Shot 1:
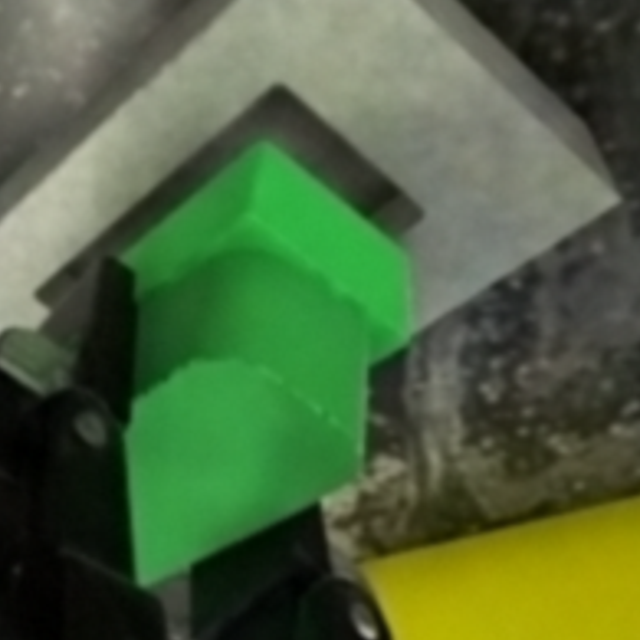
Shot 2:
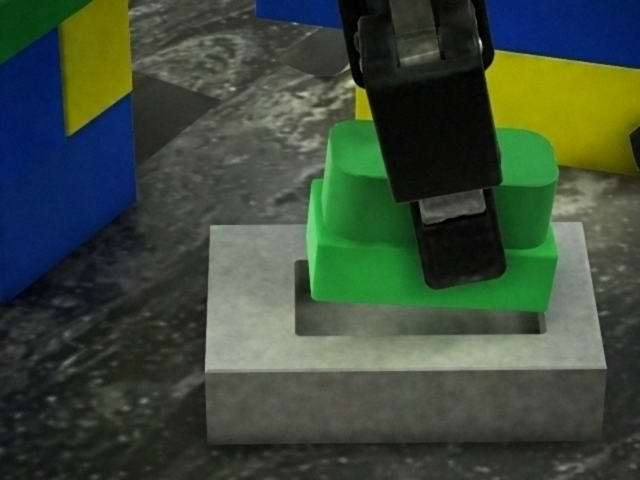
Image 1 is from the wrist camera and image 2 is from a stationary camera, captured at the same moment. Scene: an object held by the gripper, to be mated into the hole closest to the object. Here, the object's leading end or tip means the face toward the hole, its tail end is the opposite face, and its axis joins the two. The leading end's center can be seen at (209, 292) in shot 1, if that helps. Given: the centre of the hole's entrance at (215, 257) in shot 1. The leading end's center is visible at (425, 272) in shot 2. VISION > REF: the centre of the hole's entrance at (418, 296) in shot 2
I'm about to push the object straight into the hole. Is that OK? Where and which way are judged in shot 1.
Not yet. Swing the object's tail end 3° right and 5° towards the camera, pivoting on its leading end. Roll it 2° clockwise, as seen from its tail end. Shift the object 2.2 mm towards the camera. Then guide it straight in.
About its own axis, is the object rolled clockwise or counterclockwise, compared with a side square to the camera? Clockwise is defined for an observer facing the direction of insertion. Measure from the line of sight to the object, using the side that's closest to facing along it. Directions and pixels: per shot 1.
clockwise
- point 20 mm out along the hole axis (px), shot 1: (202, 335)
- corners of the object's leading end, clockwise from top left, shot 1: (40, 322), (263, 135), (412, 255), (167, 415)
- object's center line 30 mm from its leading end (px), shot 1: (174, 437)
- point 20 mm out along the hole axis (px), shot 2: (419, 235)
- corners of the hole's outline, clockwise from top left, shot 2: (294, 259), (536, 257), (547, 334), (295, 336)
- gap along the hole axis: 6.9 mm
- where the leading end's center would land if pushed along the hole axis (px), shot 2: (424, 293)
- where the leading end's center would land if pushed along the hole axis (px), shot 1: (213, 267)
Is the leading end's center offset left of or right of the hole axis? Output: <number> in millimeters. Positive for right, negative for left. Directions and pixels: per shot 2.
1.8
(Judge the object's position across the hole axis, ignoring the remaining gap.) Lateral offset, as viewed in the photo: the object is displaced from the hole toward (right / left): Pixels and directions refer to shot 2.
Right
